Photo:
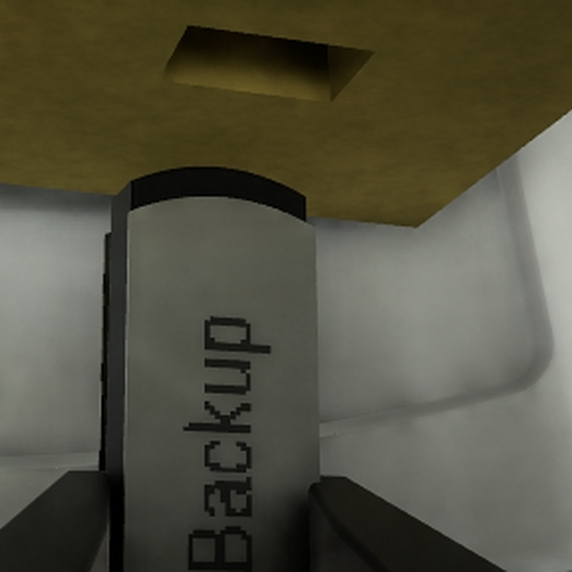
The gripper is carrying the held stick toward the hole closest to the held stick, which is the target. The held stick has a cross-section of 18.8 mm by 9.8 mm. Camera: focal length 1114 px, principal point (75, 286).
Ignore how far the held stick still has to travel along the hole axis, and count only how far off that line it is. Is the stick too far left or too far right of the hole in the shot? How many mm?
Left, 6.1 mm

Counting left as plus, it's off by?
6.1 mm

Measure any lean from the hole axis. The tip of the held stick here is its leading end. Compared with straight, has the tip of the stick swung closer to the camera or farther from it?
closer

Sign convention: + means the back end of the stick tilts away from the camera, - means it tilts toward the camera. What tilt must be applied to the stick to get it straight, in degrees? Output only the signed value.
-8

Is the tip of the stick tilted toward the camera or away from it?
toward

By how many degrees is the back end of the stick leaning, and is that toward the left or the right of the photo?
2°, toward the left.

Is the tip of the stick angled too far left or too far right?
Too far right

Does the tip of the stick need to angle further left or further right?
Further left
